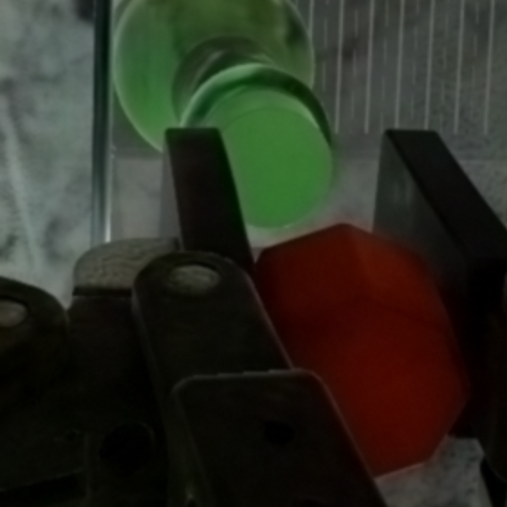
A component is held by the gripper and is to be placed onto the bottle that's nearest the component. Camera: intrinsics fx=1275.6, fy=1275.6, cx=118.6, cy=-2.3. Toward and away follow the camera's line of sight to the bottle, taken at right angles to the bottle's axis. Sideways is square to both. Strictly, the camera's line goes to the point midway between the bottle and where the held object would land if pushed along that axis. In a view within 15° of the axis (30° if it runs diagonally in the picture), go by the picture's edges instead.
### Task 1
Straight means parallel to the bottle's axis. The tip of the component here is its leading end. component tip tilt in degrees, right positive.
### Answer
5
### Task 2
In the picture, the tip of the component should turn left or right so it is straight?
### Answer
left
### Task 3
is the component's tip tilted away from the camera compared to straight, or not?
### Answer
no
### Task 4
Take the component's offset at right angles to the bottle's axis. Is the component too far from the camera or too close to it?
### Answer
Too close to the camera, by 7.0 mm.
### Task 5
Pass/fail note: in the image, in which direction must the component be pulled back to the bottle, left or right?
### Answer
Right
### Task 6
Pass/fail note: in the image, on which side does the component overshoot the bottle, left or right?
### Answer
Left
